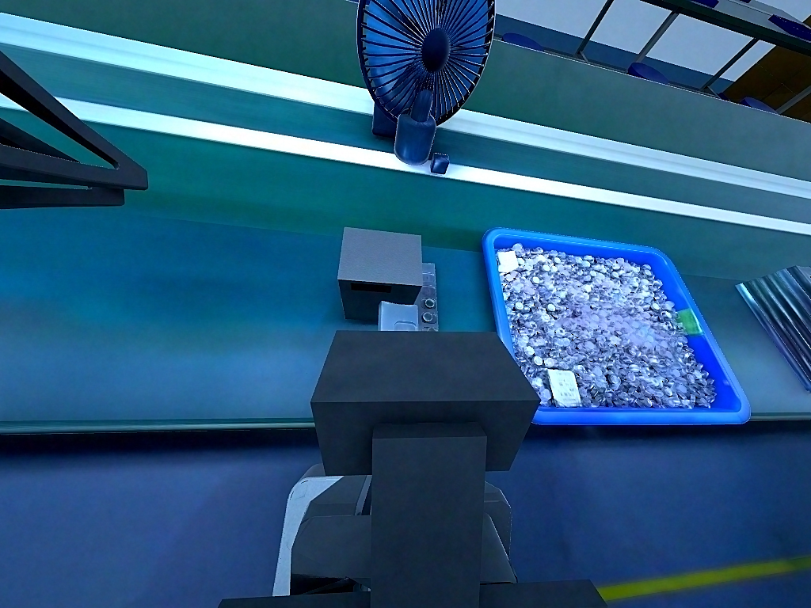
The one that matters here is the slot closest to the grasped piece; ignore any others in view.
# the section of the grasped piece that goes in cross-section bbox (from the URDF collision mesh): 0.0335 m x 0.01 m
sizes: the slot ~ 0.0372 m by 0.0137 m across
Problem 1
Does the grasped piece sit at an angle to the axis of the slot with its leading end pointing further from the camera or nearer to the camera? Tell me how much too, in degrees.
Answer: Nearer, 1°
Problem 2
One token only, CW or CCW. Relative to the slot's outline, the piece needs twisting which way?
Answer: CCW
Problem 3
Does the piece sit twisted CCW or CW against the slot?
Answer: It sits twisted 9° CW.
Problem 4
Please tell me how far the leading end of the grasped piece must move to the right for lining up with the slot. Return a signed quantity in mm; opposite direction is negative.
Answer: -24.8
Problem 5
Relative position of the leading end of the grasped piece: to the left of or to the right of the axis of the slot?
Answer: Right
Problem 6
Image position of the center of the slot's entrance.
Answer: (371, 288)
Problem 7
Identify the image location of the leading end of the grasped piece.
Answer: (398, 304)
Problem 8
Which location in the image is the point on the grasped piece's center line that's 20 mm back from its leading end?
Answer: (398, 326)
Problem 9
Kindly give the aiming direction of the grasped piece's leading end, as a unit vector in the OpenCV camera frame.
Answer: [-0.01, -0.92, 0.40]
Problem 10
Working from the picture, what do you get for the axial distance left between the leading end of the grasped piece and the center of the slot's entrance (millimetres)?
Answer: 16.5 mm
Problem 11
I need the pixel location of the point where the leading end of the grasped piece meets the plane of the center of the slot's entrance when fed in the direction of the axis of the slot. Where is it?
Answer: (398, 288)
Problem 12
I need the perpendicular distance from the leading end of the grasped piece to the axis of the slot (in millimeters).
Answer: 24.8 mm
